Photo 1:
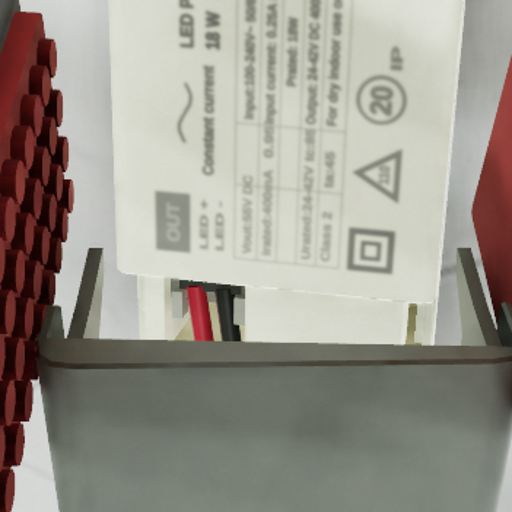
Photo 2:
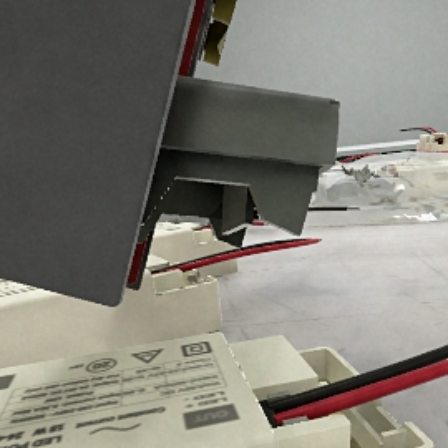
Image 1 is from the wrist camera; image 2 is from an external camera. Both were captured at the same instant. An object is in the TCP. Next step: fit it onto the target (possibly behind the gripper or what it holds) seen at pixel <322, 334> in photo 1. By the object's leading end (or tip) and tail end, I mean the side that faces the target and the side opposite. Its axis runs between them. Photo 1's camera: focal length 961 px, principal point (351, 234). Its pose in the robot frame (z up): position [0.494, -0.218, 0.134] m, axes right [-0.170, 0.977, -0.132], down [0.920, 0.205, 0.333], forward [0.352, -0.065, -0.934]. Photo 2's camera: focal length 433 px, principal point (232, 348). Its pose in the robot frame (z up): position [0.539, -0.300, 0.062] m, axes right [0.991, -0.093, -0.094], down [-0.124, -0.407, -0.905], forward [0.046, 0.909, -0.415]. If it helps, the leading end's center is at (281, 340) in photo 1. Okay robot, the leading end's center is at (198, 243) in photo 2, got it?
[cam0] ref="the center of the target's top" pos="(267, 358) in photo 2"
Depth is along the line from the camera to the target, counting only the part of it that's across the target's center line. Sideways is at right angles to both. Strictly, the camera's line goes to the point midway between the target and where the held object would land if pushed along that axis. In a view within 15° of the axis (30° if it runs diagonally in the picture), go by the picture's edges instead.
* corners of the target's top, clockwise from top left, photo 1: (244, 280), (405, 294), (399, 387), (244, 372)
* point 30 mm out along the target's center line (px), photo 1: (272, 468)
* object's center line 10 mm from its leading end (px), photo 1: (284, 408)
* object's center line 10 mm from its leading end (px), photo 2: (201, 178)
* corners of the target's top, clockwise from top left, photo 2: (223, 344), (282, 333), (320, 375), (247, 389)
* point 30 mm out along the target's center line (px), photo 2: (255, 190)
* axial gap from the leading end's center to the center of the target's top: 23.1 mm
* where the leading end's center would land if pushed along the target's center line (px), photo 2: (214, 369)
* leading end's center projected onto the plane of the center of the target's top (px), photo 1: (319, 257)
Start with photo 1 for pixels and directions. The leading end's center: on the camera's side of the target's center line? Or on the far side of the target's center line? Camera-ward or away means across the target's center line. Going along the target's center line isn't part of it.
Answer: camera's side
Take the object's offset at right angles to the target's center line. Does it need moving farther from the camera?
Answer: Yes.
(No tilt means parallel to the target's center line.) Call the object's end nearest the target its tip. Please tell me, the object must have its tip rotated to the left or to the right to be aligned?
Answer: To the right.
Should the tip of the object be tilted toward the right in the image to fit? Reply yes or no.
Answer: yes
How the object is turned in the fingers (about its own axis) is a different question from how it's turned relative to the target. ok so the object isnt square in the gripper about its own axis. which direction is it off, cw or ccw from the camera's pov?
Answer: ccw
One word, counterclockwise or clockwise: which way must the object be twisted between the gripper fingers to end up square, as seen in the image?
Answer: clockwise
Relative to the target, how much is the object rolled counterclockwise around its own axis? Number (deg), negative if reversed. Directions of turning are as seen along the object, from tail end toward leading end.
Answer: -1
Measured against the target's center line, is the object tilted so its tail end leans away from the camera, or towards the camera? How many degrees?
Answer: 7° away
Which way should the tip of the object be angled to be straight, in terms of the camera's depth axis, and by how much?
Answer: Away from the camera, 7°
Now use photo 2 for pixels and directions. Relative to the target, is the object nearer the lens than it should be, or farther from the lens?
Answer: Nearer
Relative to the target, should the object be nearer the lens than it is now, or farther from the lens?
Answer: Farther
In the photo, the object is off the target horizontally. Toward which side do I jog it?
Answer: The right side
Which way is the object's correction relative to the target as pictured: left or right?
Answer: Right
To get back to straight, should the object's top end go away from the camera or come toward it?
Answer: Toward
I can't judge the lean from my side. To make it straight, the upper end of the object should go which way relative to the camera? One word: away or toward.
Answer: toward
